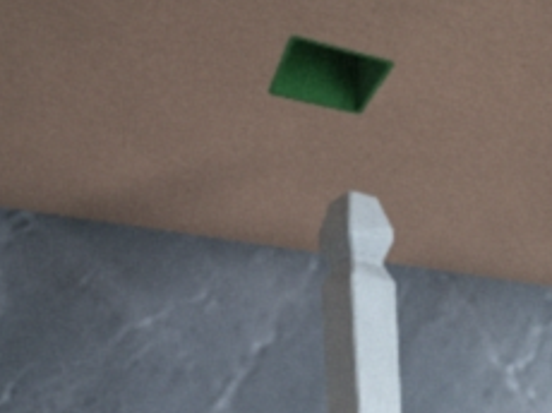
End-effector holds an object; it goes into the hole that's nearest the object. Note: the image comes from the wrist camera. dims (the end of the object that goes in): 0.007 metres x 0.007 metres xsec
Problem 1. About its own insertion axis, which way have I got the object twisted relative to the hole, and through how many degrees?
Clockwise, through 18 degrees.
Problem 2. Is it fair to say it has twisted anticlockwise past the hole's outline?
No
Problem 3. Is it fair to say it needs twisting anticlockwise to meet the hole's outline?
Yes
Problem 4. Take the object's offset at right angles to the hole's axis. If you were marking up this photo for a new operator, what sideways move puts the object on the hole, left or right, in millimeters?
Left, 3.1 mm
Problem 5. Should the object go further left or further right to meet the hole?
left
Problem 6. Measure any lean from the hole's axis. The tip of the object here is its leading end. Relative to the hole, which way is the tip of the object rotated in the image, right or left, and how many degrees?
Left, 4 degrees
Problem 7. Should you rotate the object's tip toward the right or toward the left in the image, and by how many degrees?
Toward the right, 4°
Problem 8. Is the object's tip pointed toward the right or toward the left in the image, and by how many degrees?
Toward the left, 4°
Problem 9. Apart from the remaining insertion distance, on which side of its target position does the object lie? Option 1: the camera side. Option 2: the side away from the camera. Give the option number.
2
